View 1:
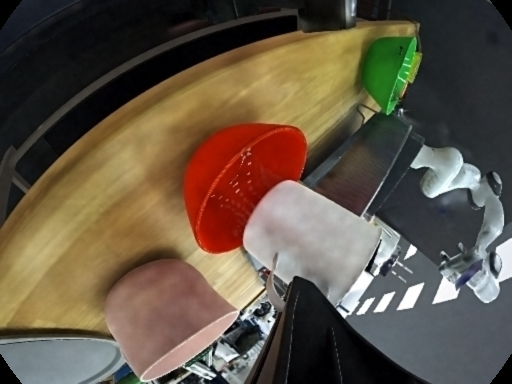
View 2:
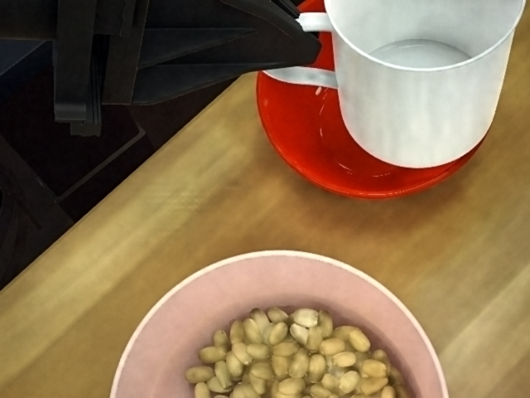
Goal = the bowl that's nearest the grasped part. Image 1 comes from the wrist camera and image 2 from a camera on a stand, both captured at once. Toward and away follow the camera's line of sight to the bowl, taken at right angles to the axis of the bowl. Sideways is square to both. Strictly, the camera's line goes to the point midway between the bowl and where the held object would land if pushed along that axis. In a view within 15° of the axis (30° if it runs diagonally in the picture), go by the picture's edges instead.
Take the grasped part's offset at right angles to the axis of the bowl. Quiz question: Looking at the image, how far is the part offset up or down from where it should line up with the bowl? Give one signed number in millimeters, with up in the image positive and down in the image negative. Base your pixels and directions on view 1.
-5.6 mm
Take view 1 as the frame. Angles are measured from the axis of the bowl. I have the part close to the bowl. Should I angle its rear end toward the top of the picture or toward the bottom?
Bottom
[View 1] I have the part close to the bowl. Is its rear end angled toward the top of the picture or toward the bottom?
Top
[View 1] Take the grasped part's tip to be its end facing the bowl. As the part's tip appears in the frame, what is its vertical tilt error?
Tip tilted down
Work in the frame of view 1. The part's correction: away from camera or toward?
Toward the camera.
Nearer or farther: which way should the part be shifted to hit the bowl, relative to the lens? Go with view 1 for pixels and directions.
Nearer
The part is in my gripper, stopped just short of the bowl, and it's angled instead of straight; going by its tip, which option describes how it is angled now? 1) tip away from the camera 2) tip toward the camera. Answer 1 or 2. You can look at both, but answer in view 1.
1
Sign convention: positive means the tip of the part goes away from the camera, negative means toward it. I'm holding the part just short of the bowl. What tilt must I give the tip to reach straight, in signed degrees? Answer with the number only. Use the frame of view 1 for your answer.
-3
